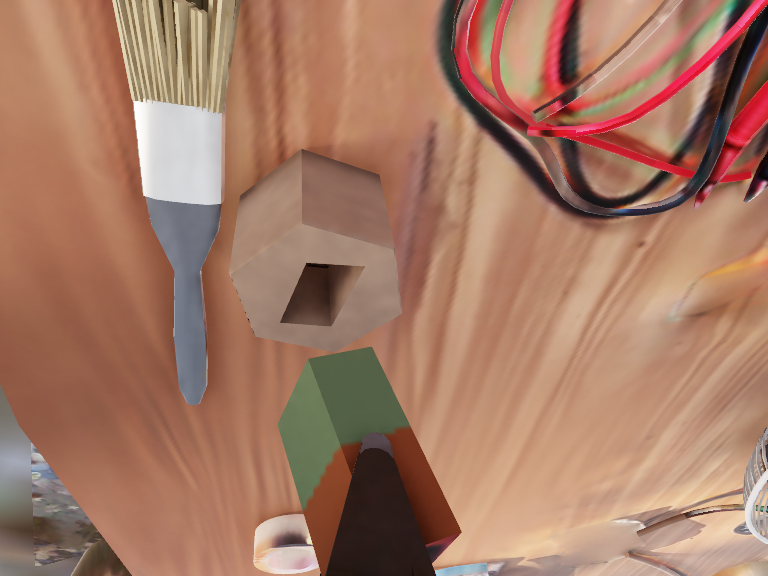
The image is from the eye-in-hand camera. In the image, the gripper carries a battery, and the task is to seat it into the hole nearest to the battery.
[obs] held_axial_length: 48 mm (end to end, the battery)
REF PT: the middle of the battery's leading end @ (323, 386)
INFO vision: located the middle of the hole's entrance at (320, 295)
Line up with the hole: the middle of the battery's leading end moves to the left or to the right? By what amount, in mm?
right, 0.4 mm
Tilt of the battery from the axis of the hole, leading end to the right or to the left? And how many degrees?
left, 15°
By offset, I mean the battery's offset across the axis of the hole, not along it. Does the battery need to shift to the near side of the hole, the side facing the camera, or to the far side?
far
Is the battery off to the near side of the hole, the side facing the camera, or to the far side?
near
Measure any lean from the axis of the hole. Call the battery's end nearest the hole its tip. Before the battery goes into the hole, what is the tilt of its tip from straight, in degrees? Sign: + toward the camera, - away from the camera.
+2°
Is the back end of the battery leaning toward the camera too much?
No
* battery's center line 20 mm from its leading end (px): (348, 454)
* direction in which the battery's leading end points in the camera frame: [-0.37, -0.67, 0.65]
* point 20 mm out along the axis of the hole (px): (323, 345)
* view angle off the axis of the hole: 44°
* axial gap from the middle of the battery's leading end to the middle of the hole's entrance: 35.3 mm
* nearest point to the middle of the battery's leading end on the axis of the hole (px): (325, 390)
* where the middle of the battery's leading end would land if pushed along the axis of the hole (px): (319, 291)
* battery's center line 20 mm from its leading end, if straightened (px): (326, 457)
